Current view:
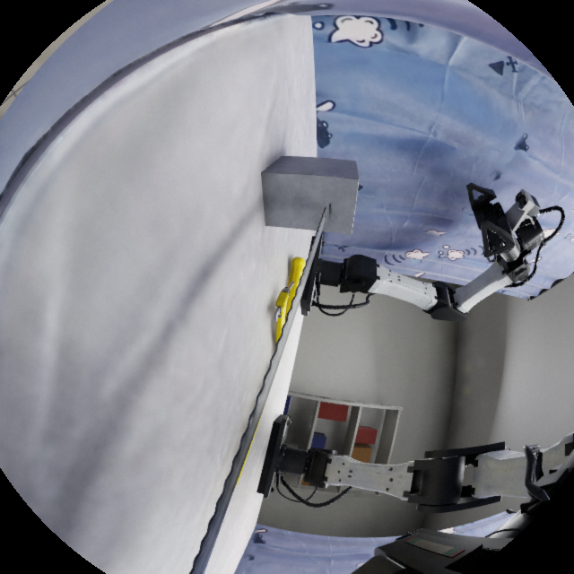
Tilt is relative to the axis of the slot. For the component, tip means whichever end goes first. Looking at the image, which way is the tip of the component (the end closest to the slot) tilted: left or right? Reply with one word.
right

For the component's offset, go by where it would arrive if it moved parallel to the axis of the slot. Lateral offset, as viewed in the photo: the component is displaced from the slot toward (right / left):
Left

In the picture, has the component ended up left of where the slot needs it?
Yes
